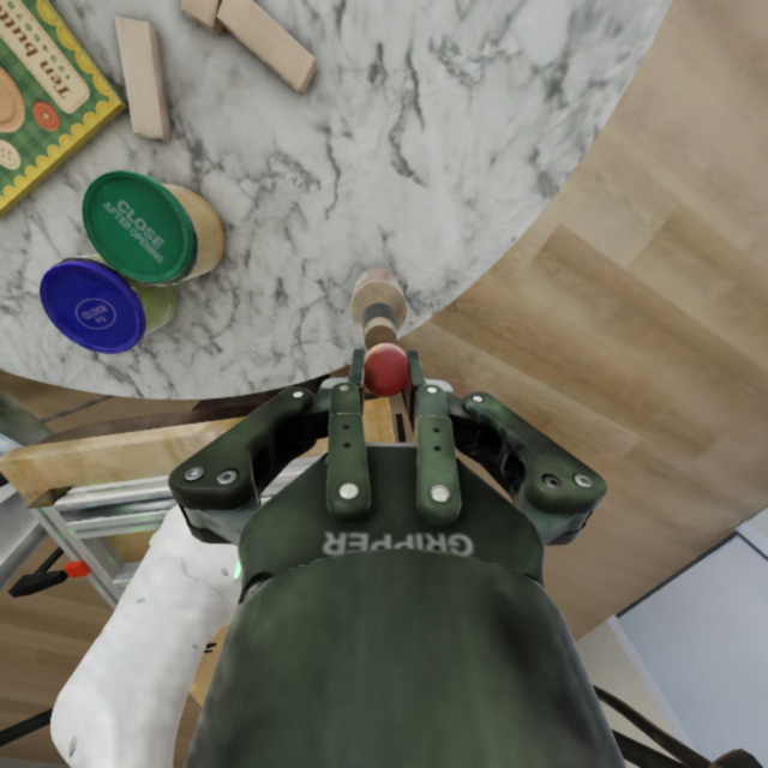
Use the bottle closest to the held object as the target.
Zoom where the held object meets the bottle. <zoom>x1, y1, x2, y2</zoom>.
<zoom>310, 290, 430, 410</zoom>
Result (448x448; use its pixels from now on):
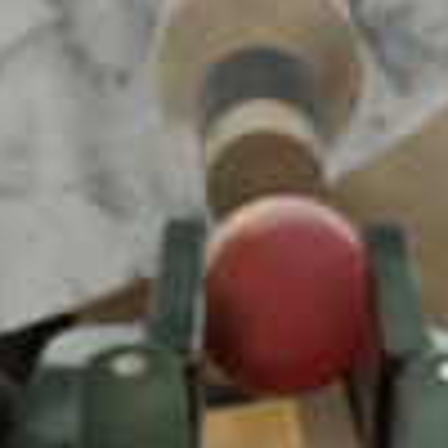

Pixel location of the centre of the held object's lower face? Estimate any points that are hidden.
(283, 279)

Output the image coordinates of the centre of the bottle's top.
(265, 189)

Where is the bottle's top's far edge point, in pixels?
(270, 246)

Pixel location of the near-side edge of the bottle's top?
(260, 129)

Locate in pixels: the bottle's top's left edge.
(204, 194)

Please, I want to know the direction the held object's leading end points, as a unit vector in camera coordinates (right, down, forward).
[-0.04, -0.30, 0.95]

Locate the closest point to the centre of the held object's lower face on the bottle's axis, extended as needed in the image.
(270, 265)

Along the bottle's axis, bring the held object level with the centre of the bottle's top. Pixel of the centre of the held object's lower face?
(276, 201)

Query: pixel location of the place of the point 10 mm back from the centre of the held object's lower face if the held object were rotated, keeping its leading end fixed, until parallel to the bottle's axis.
(286, 307)

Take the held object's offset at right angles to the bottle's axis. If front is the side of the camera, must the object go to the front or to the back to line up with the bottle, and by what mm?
To the front, 2.4 mm.

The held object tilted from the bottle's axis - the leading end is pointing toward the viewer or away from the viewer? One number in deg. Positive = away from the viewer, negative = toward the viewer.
9.3

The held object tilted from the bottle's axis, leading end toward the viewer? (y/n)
no

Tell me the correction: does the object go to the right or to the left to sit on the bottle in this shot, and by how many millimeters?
To the left, 1.8 millimeters
